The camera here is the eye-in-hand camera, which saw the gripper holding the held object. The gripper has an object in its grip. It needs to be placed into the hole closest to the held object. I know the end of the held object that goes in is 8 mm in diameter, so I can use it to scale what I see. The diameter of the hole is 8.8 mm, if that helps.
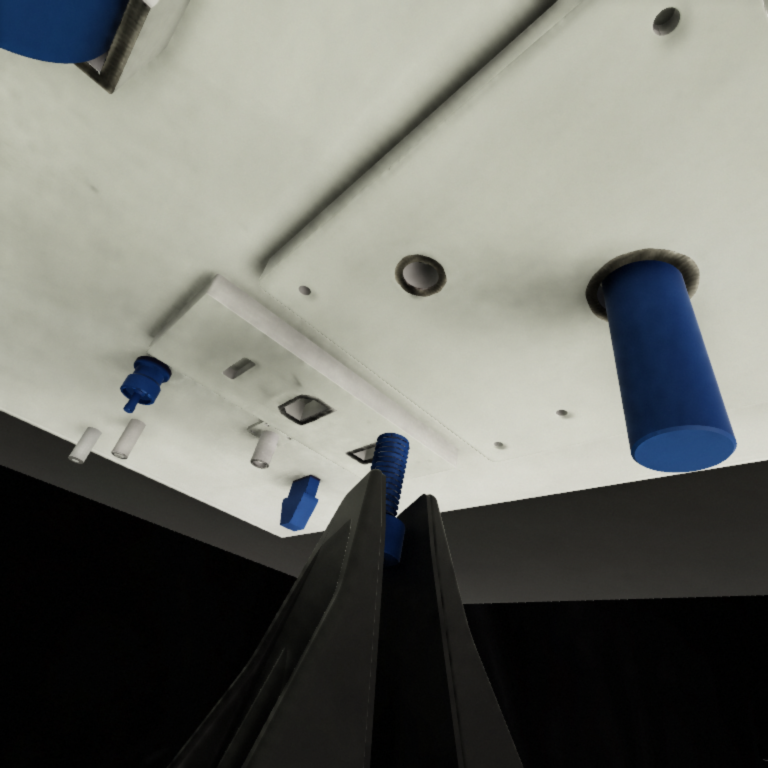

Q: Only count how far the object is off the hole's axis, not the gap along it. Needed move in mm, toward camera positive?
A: 22.3 mm
